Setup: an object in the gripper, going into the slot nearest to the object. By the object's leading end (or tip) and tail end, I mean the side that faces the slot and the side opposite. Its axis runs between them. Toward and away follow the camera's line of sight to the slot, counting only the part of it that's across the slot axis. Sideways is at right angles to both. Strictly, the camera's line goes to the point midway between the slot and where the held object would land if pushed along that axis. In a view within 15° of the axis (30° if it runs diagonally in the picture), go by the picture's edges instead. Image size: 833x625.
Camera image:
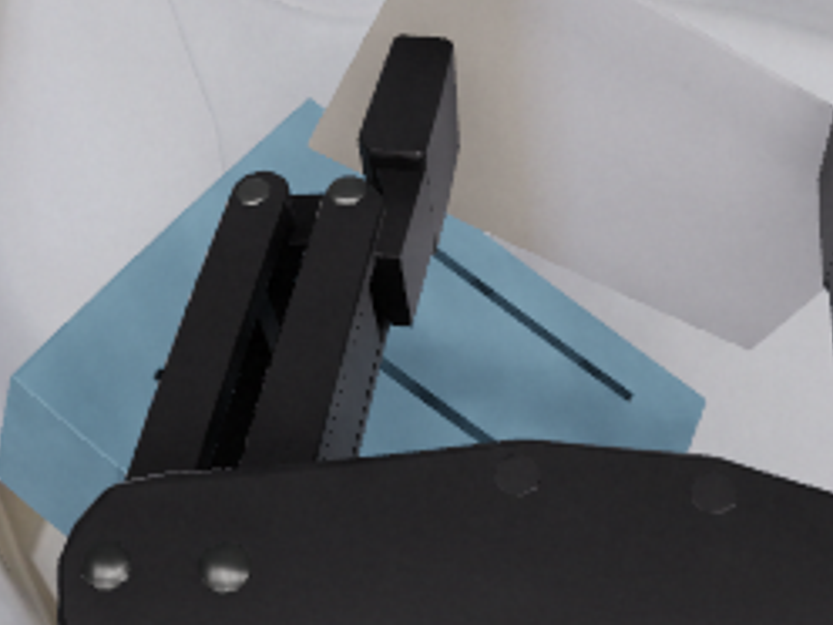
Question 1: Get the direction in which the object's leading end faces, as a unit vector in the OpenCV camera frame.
[-0.50, 0.61, 0.61]

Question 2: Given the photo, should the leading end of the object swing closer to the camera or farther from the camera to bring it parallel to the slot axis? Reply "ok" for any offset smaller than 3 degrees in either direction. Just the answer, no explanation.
ok

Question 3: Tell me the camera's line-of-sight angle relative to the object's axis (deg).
47

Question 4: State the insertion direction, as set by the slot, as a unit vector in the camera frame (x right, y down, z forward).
[-0.51, 0.61, 0.61]

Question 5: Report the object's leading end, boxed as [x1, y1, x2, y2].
[308, 144, 747, 351]

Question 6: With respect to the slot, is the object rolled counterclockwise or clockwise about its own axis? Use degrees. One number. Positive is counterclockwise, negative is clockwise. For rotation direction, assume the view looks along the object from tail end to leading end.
17

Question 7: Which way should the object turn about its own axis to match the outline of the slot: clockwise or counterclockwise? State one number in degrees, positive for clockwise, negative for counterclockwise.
17

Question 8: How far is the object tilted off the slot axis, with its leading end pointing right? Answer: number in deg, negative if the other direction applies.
0

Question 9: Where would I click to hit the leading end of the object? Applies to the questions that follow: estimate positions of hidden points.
(542, 256)

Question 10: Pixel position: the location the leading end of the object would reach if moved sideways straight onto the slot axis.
(561, 231)

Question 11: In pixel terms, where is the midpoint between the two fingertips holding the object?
(642, 118)

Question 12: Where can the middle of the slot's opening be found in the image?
(418, 391)

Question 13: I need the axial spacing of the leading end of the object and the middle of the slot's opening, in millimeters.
52.1

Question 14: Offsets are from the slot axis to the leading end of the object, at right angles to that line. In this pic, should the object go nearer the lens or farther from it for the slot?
Farther

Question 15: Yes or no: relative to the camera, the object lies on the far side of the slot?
No

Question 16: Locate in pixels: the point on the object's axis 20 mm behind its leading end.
(615, 172)

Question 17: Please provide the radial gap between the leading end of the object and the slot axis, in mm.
6.7
